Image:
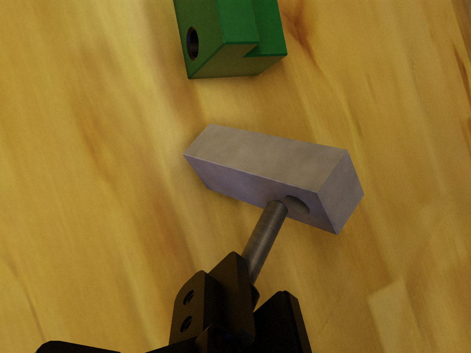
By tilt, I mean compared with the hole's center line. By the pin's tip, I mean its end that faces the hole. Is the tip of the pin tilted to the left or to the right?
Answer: The tip is tilted to the left.

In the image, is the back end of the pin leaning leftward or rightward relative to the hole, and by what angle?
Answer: Rightward, 9°

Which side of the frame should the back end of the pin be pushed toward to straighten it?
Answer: Left

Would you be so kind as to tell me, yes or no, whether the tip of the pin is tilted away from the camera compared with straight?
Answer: Yes

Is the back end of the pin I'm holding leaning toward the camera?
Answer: Yes.

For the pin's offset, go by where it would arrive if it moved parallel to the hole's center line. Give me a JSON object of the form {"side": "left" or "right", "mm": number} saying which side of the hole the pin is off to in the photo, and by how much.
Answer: {"side": "left", "mm": 6.5}

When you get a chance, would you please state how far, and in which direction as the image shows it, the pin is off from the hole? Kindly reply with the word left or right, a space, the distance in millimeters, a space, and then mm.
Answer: left 6.5 mm
